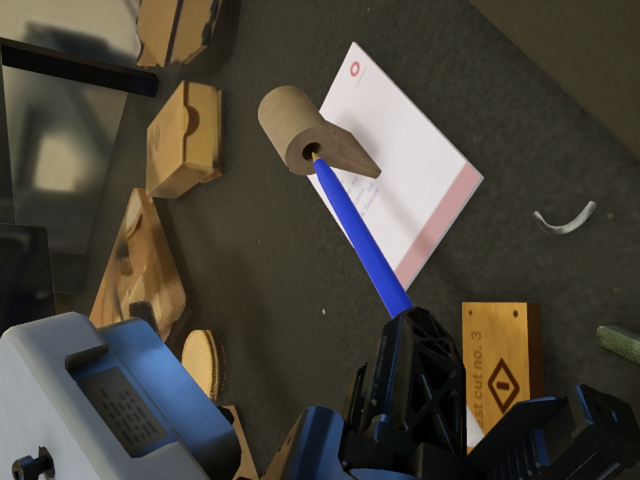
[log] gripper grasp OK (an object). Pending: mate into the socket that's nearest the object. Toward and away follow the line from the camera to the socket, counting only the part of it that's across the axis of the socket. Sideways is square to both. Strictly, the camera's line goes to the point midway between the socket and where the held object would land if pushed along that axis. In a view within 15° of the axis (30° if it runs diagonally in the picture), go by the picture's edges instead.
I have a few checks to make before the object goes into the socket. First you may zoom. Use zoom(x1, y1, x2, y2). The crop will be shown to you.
zoom(250, 100, 350, 200)
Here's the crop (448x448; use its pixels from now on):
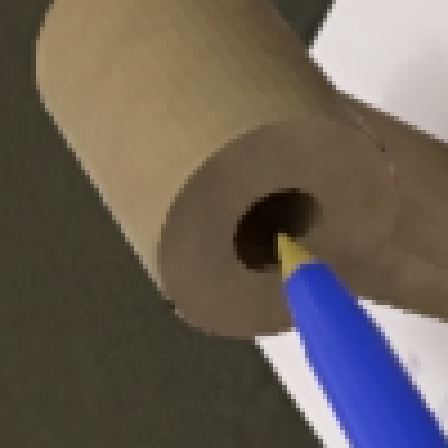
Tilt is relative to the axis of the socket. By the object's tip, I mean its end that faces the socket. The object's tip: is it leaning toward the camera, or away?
away
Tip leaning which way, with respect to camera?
Away from the camera.
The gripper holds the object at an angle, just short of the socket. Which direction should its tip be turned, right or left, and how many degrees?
Left, 3 degrees
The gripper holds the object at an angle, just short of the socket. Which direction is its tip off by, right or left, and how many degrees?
Right, 3 degrees
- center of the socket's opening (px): (279, 231)
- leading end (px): (281, 237)
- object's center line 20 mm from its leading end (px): (336, 335)
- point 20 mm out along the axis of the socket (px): (350, 334)
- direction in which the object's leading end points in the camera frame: [-0.30, -0.63, 0.72]
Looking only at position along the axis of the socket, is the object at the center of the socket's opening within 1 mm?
yes
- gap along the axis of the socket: 1 mm
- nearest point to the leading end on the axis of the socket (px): (282, 235)
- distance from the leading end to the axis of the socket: 0 mm
